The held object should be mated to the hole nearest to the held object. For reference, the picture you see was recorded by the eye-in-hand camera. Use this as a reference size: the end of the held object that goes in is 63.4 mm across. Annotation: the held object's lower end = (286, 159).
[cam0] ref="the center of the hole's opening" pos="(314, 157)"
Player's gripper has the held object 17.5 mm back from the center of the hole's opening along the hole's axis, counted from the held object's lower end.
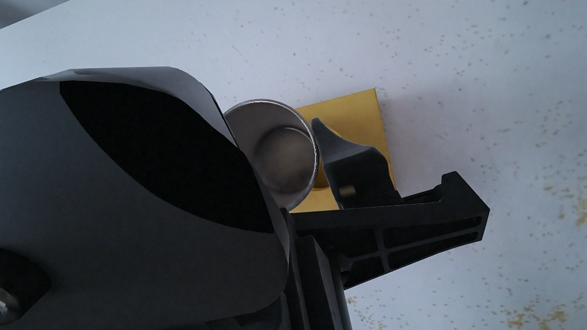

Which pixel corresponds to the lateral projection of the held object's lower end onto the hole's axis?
(310, 157)

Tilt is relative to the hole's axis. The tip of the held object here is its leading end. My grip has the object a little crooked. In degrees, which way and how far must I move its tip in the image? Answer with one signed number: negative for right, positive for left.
-4°

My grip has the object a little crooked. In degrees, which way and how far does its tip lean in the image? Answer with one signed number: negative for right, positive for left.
4°

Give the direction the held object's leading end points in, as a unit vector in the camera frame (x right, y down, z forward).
[0.17, -0.02, 0.98]

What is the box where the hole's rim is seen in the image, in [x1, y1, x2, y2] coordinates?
[281, 124, 348, 191]

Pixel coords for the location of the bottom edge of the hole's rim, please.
(314, 191)

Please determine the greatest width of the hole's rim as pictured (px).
67

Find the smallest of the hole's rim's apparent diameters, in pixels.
66

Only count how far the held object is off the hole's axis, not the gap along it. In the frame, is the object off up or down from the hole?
down

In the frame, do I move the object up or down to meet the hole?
up

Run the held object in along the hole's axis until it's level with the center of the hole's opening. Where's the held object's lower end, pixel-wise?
(291, 159)

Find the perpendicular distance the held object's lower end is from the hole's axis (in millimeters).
22
